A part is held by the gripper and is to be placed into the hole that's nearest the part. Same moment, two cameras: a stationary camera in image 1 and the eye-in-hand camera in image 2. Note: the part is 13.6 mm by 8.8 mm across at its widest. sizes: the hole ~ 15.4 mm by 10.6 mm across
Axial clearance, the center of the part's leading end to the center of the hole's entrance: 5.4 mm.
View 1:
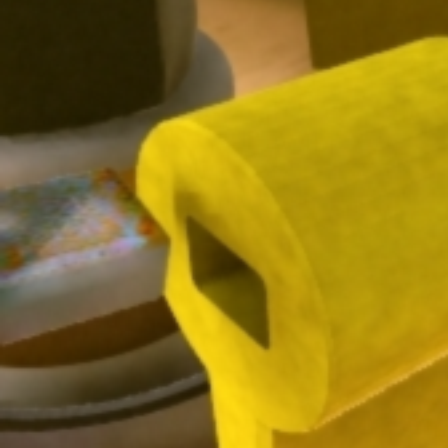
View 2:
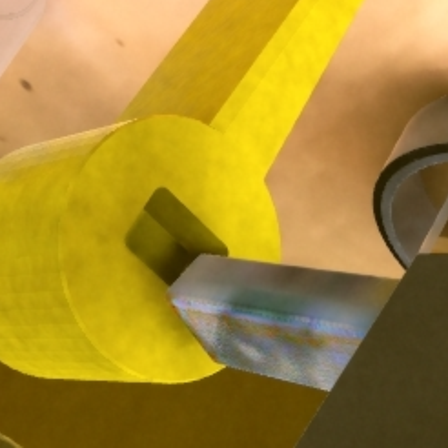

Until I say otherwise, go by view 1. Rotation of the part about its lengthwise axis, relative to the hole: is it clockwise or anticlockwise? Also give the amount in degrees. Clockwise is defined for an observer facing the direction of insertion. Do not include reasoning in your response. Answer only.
Clockwise, 8 degrees
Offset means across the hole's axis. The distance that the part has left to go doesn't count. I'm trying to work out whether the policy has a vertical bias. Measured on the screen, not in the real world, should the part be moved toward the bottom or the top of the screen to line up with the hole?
Bottom
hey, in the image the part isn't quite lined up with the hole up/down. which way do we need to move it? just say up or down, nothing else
down
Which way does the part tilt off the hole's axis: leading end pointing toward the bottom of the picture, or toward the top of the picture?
Down
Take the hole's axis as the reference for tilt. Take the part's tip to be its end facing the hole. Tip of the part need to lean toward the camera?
Yes
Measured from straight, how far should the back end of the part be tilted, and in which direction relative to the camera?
2°, away from the camera
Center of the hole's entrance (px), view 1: [227, 282]
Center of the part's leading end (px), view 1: [141, 230]
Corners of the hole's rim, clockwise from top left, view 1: [184, 210], [265, 279], [270, 355], [192, 285]
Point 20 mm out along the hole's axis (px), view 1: [27, 368]
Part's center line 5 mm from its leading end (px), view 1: [90, 243]
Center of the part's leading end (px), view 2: [206, 308]
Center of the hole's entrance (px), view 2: [178, 246]
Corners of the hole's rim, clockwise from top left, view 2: [160, 182], [232, 251], [195, 311], [120, 241]
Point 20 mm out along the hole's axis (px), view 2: [266, 237]
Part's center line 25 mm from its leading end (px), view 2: [322, 329]
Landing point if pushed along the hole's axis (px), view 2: [184, 308]
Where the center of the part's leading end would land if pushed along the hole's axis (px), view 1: [192, 210]
